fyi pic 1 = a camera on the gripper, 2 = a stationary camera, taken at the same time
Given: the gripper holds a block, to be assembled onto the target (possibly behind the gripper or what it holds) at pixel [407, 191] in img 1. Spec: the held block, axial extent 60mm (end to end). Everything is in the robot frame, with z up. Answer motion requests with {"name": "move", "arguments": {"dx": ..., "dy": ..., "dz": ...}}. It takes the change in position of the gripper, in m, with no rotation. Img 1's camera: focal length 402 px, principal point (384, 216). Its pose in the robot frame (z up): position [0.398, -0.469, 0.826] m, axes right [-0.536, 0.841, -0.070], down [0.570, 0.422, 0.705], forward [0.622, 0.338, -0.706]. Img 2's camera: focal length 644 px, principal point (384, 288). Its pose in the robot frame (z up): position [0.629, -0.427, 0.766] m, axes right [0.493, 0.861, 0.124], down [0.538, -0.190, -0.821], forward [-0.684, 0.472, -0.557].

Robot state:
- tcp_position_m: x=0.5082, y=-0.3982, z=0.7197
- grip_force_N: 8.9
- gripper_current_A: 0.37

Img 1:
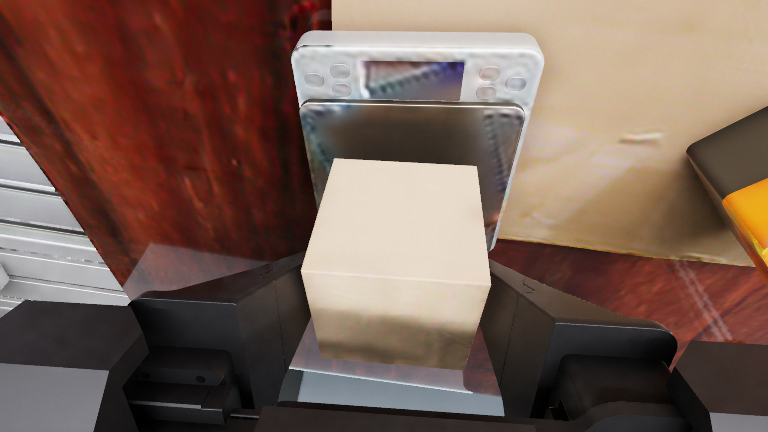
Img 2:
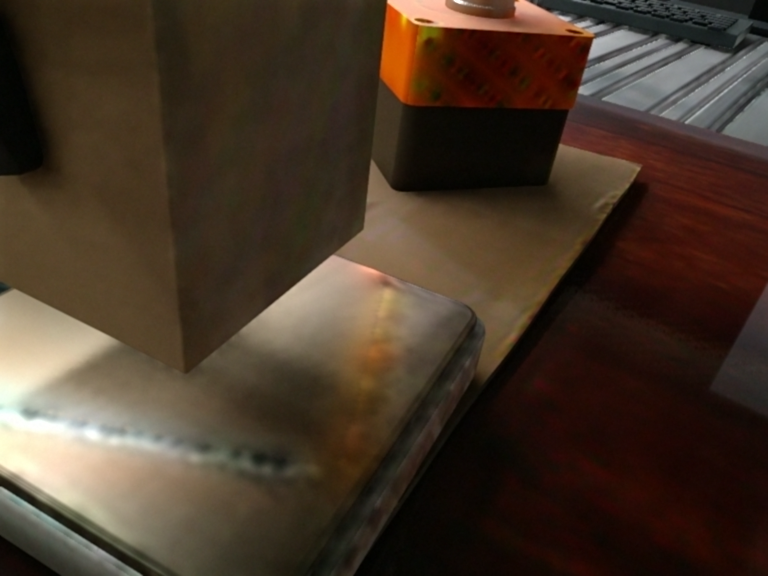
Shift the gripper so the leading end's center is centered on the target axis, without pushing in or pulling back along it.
{"name": "move", "arguments": {"dx": 0.0050, "dy": 0.0057, "dz": 0.0000}}
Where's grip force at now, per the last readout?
8.9 N
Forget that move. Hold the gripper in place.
{"name": "move", "arguments": {"dx": 0.0000, "dy": 0.0000, "dz": 0.0000}}
